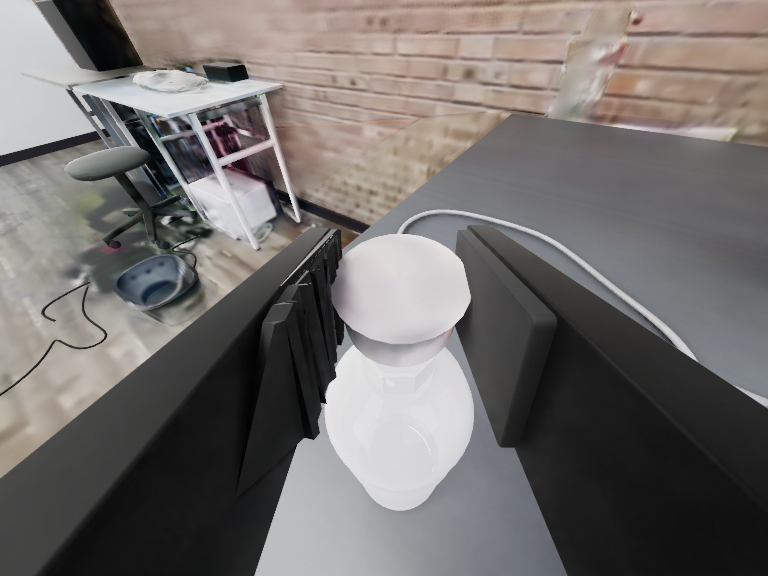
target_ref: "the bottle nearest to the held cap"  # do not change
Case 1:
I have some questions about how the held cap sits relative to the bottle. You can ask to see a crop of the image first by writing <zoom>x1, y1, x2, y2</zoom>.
<zoom>310, 240, 500, 430</zoom>
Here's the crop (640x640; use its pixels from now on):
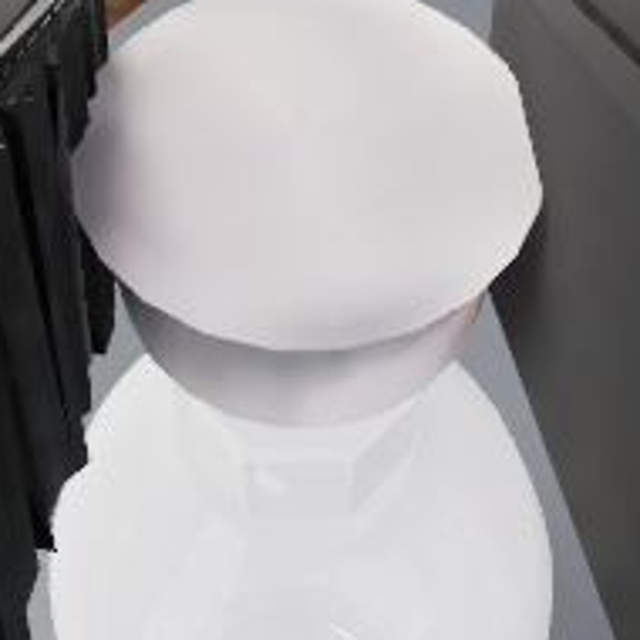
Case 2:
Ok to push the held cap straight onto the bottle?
No. Tilt the held cap's rear end 4° further from the camera, pivoting on its lower end. Then push it straight on.
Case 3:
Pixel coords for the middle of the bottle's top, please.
(295, 345)
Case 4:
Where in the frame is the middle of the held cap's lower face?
(300, 255)
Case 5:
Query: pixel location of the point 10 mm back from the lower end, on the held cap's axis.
(301, 187)
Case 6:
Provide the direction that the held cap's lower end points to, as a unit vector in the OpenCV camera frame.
[0.03, 0.62, 0.79]
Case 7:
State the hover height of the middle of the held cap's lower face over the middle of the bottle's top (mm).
15.5
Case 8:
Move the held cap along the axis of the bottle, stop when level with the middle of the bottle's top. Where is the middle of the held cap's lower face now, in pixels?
(300, 348)
